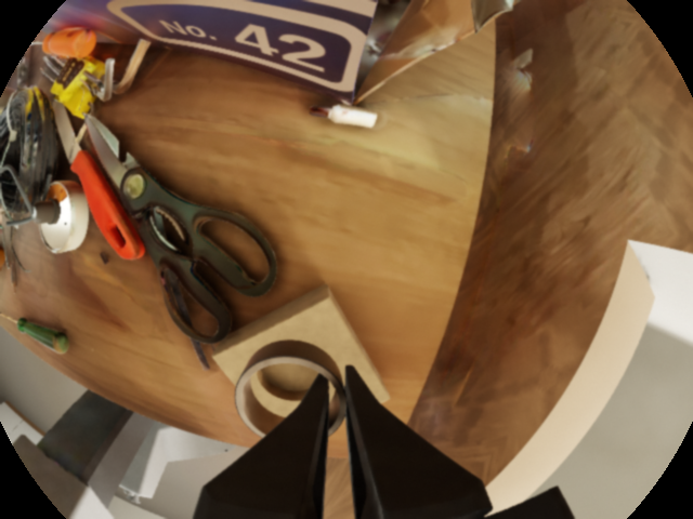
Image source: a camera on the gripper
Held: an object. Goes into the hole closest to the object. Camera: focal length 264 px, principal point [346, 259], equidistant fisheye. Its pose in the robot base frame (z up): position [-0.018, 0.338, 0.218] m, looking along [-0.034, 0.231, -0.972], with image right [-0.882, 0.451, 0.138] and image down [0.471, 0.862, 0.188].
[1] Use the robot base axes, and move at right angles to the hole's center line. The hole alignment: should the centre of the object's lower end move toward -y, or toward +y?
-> +y
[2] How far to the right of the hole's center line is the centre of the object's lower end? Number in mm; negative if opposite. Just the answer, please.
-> 0.4
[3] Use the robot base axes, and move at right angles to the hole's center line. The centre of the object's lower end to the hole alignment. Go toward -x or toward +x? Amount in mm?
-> 12.5 mm +x
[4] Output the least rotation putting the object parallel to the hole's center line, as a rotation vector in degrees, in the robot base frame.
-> [-8, 3, 0]
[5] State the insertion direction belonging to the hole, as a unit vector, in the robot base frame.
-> [0.00, 0.00, -1.00]
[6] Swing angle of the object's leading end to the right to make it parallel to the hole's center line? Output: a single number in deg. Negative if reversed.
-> -1.8
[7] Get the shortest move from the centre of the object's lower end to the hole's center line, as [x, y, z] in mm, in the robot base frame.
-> [12.5, 17.0, 0.0]
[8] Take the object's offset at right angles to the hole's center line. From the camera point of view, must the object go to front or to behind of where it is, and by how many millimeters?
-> To behind, 21.1 mm
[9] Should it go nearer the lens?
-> No
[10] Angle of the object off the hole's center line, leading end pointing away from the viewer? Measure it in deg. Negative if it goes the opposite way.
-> 8.5
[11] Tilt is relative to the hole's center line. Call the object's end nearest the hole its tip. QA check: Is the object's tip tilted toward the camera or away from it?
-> The tip is tilted 8.5° away from the camera.
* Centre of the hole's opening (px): [292, 373]
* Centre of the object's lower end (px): [292, 384]
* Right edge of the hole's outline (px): [329, 376]
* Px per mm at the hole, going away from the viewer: 1.3
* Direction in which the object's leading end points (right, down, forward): [-0.13, -0.04, 0.99]
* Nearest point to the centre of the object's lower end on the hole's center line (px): [290, 416]
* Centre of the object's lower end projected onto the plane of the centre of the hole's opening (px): [295, 344]
